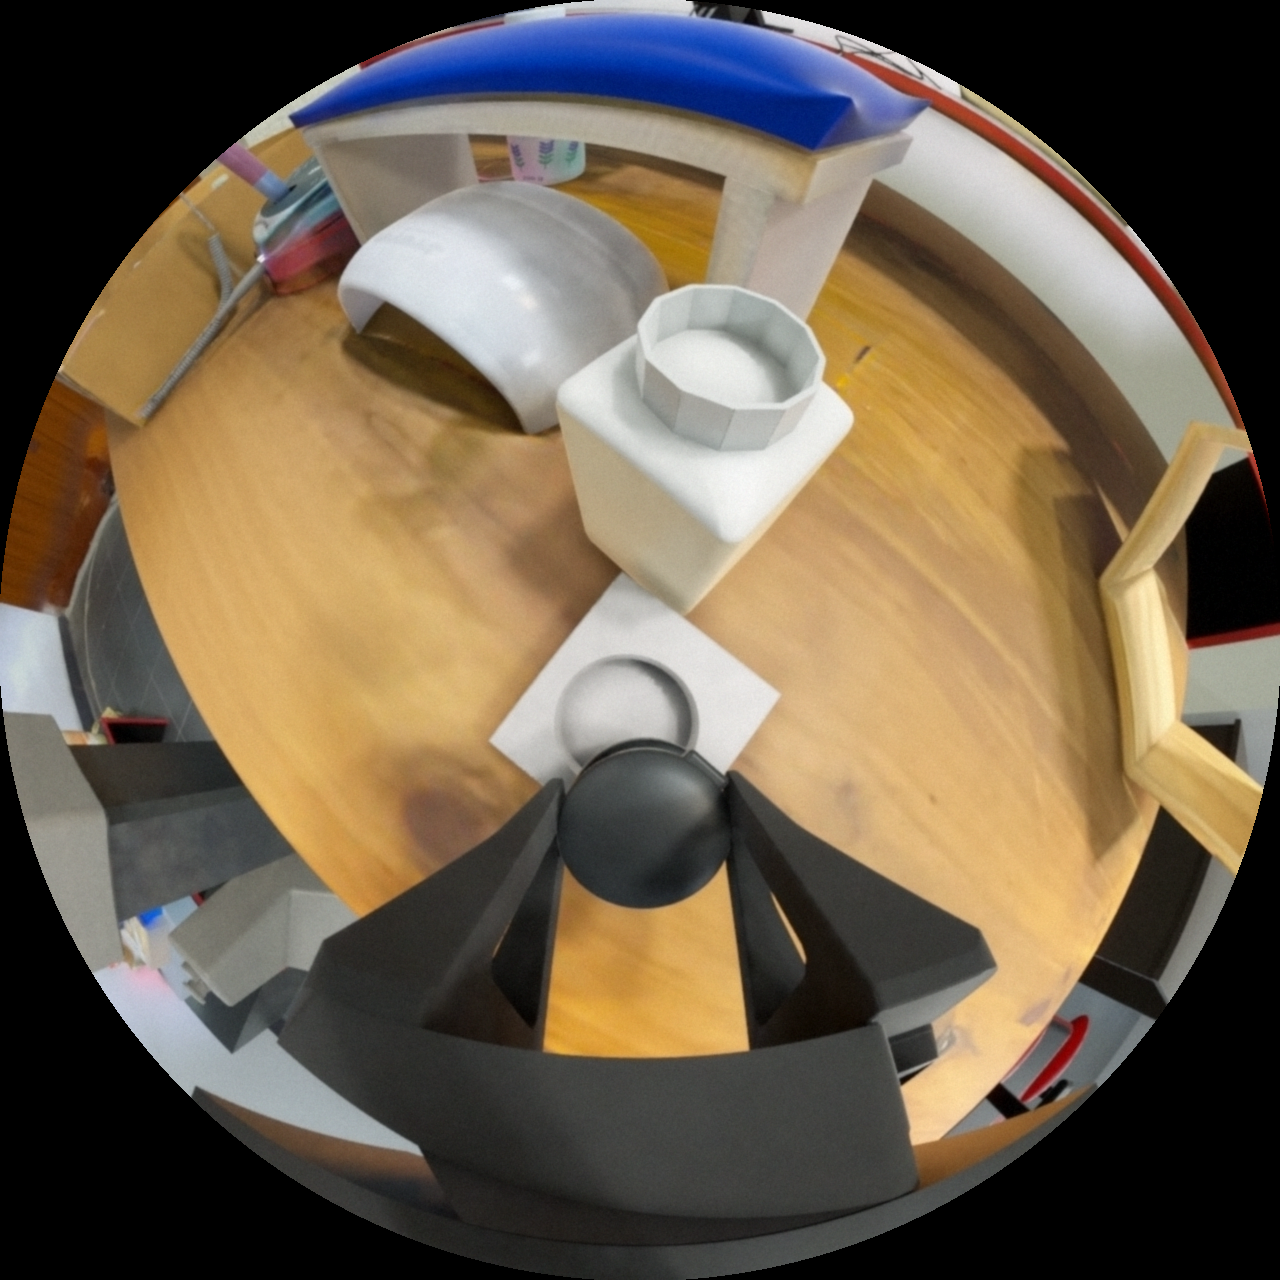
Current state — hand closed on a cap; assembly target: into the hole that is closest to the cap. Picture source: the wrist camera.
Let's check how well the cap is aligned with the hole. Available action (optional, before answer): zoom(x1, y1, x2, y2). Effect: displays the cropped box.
zoom(440, 600, 940, 1100)
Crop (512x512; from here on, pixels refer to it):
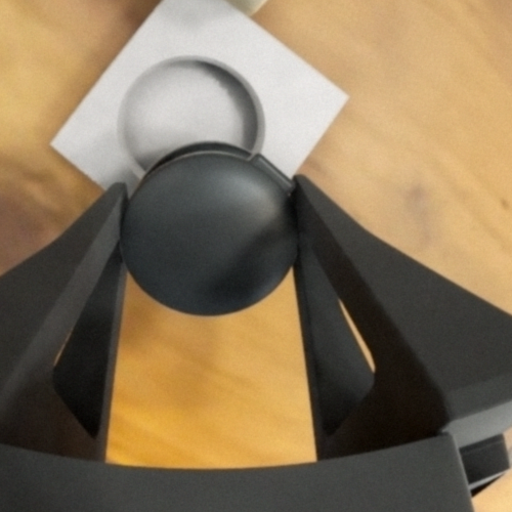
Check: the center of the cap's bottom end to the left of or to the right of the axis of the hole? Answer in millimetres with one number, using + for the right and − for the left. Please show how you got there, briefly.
Leading end at (209, 210), hole at (191, 127)
Gap along the axis ≈ 3.6 mm
Pushed straight in, it lands at (208, 207)
Its miss has a component of 17.5 px to the right
Scale that way ≈ 3.26 px/mm
Offset = 17.5 / 3.26 = 5.4 mm
So: 5.4
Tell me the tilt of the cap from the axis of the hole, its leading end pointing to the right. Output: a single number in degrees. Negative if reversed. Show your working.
Leading end at (209, 210)
30 mm back along its center line: (215, 238)
If it were straight, that would be at (215, 239)
The difference has a component of 0.1 px to the left
At about 4.21 px/mm, that's 0.1 / 4.21 = 0.0 mm
Its rear end leans asin(0.0 / 30) = 0° that way
So: 0
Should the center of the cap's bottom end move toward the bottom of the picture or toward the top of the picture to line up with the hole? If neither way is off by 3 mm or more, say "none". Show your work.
Leading end at (209, 210), hole at (191, 127)
Gap along the axis ≈ 3.6 mm
Pushed straight in, it lands at (208, 207)
Its miss has a component of 80.0 px toward the bottom of the picture
Scale that way ≈ 3.18 px/mm
Offset = 80.0 / 3.18 = 25.2 mm
So: Up
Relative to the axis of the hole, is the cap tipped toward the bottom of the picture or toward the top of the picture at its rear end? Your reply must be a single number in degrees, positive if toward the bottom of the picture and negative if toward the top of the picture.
0
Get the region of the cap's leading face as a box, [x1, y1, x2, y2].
[135, 139, 282, 275]
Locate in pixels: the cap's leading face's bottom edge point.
(209, 277)
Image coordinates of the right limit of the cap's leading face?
(282, 208)
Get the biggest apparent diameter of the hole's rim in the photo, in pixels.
149 px
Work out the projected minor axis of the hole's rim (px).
143 px
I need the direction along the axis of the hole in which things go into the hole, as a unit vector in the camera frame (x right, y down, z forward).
[-0.04, 0.13, 0.99]
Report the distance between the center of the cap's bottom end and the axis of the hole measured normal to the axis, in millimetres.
25.7 mm
